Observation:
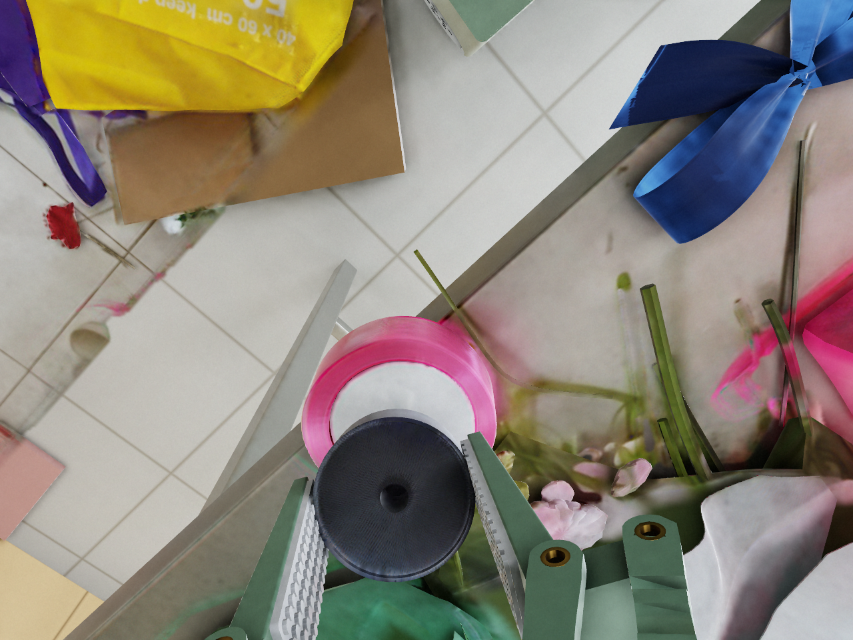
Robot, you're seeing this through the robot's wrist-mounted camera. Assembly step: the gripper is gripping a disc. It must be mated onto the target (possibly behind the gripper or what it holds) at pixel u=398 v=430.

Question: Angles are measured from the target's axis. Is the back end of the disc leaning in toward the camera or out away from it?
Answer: toward
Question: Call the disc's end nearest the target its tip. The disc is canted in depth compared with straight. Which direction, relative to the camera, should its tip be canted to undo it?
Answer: Toward the camera
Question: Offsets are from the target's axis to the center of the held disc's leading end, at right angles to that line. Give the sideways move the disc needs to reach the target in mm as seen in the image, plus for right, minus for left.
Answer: -1 mm
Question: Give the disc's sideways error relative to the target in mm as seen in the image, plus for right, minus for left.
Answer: +1 mm
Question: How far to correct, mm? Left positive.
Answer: 1 mm
